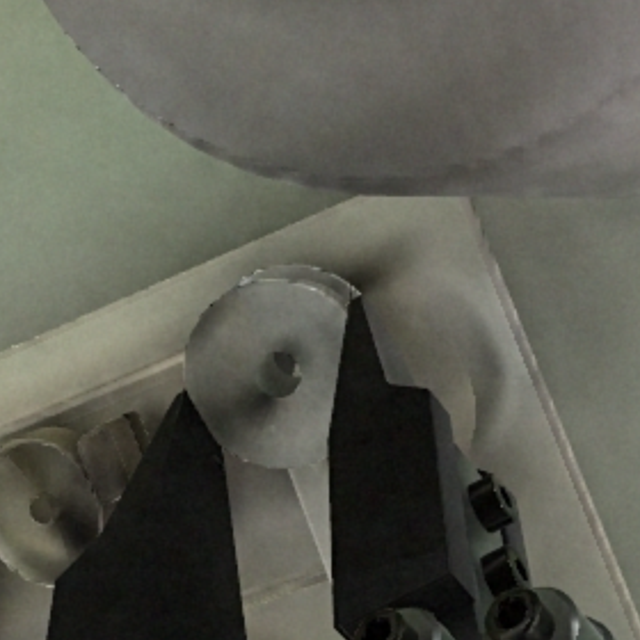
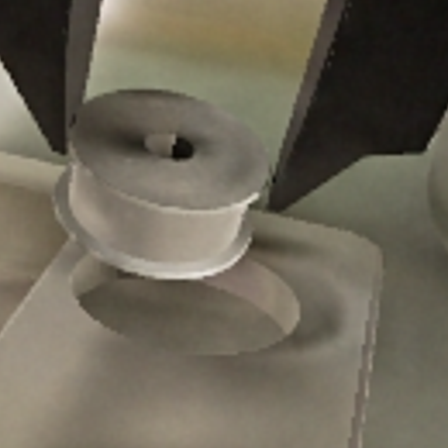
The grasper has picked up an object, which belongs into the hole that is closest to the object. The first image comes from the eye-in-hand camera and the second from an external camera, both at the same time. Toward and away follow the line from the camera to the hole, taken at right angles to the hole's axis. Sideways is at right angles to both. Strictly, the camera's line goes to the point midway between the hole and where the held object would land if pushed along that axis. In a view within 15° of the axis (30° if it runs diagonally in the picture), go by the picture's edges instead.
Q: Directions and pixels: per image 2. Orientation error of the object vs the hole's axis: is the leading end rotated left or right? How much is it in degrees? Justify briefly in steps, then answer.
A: Leading end at (152, 213)
10 mm back along its center line: (169, 149)
If it were straight, that would be at (164, 140)
The difference has a component of 6.4 px right
At about 8.07 px/mm, that's 6.4 / 8.07 = 0.8 mm
Its rear end leans asin(0.8 / 10) = 5° that way, so its leading end points left
Answer: left, 5°
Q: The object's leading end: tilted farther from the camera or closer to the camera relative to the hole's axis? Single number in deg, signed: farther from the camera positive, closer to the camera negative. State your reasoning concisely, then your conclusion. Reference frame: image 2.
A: Leading end at (152, 213)
10 mm back along its center line: (169, 149)
If it were straight, that would be at (164, 140)
The difference has a component of 6.0 px closer to the camera
At about 2.99 px/mm, that's 6.0 / 2.99 = 2.0 mm
Its rear end leans asin(2.0 / 10) = 12° that way, so its leading end points farther from the camera
Answer: 12
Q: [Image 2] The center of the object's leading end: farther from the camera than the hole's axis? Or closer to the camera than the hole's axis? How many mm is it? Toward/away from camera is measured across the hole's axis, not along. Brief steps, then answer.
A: Image 2: leading end at (152, 213), hole at (185, 291)
Image 1: leading end at (295, 353), hole at (380, 407)
Let g be the gap along the axis, d the offset away from image 2's camera, and s the offset to the right in image 2
s ≈ -5.6 mm
In image 2 it looks 9.0 mm out along the axis: 0.88 g + 0.47 d + 0.01 s = 9.0
In image 1 it looks -11.8 mm across the axis (down is positive): -1.0 d - 0.06 s = -11.8
Solving: g = 3.8 mm, d = 12.1 mm
Answer: farther, 12.1 mm
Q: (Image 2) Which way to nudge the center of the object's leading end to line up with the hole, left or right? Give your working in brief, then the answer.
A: Leading end at (152, 213), hole at (185, 291)
Gap along the axis ≈ 3.8 mm
Pushed straight in, it lands at (148, 239)
Its miss has a component of 45.4 px left
Scale that way ≈ 8.1 px/mm
Offset = 45.4 / 8.1 = 5.6 mm
Answer: right
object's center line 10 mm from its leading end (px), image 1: (278, 374)
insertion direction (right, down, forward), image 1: [0.31, -0.01, 0.95]
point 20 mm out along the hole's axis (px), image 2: (213, 137)
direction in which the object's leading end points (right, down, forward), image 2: [-0.24, 0.84, 0.48]
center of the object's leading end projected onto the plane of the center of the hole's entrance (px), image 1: (306, 350)
